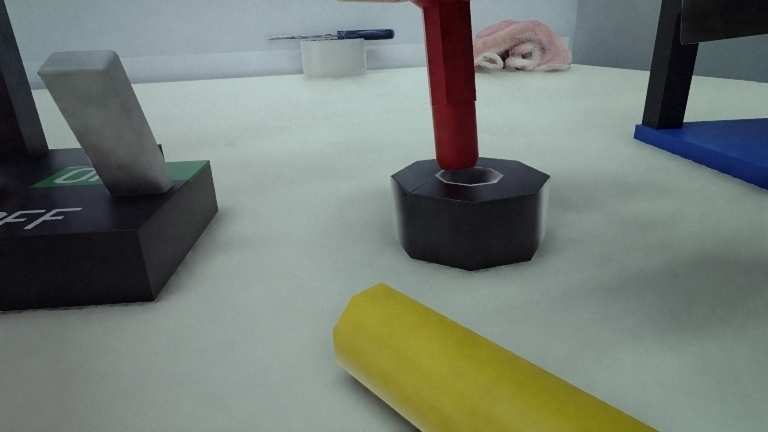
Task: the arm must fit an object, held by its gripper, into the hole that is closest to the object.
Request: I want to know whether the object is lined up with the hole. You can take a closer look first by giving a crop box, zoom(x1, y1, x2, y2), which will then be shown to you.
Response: zoom(350, 30, 550, 230)
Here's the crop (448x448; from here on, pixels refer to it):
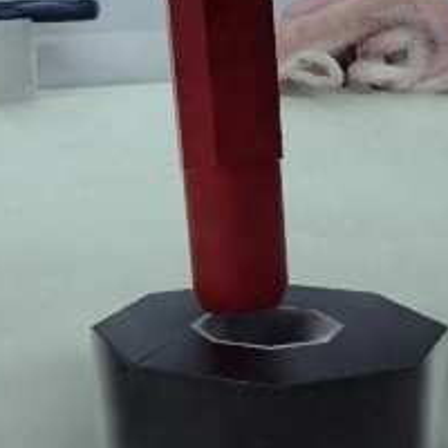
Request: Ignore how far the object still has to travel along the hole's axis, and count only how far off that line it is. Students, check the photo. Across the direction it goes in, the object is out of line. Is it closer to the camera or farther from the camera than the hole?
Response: Farther
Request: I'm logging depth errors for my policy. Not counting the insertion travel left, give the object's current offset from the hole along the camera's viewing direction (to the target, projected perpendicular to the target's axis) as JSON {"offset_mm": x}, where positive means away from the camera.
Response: {"offset_mm": 3.3}
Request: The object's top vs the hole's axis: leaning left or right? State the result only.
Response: left
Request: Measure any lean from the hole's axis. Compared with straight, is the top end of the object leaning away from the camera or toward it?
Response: Away
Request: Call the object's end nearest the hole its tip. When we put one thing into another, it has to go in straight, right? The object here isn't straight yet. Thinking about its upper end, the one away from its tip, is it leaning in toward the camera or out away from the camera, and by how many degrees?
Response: Out away from the camera, 5 degrees.
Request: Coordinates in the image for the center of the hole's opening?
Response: [265, 325]
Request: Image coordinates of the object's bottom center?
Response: [242, 307]
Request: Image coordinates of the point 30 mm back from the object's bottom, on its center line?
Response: [224, 79]
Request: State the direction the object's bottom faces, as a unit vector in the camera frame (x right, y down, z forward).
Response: [0.12, 0.96, 0.27]
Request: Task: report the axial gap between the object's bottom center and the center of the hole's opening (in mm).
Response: 1.5 mm
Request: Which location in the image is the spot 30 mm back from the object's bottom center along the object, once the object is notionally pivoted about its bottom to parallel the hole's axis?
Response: [247, 78]
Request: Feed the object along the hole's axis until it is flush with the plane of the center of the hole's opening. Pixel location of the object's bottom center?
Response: [242, 317]
